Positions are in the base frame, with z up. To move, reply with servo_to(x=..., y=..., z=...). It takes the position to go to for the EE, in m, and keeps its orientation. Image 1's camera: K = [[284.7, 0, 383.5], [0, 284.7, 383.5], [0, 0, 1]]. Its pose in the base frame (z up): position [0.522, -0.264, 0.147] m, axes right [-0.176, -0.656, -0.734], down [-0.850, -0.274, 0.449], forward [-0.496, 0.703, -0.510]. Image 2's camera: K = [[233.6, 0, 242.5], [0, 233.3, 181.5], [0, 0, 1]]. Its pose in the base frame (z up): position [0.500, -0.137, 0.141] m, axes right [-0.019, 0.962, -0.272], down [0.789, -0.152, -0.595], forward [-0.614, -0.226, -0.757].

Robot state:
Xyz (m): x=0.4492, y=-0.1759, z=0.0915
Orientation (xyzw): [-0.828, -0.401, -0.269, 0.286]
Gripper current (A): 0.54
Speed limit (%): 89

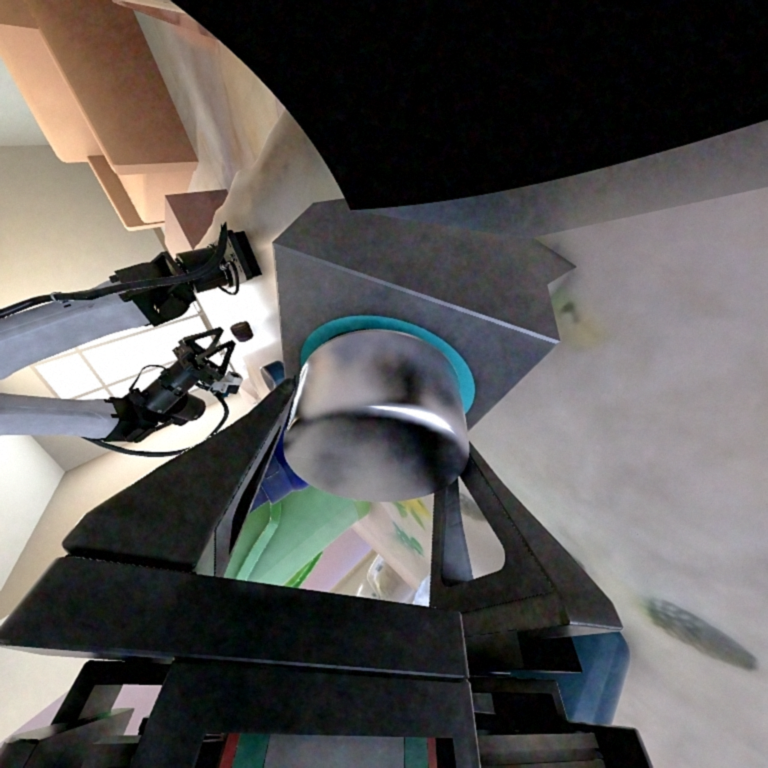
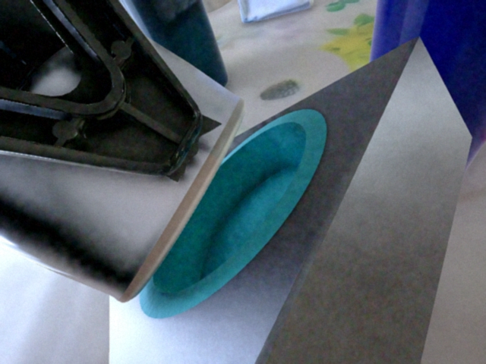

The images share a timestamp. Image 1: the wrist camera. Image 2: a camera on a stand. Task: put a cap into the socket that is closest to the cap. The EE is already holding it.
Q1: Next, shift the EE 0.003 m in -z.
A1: servo_to(x=0.4492, y=-0.1759, z=0.0885)
